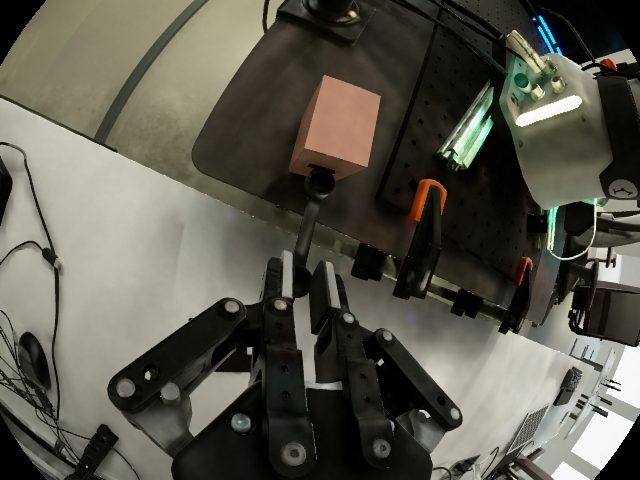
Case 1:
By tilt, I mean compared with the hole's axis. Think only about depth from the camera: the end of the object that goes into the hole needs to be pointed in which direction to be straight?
Toward the camera

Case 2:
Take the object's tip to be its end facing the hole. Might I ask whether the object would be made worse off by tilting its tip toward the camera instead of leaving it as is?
No
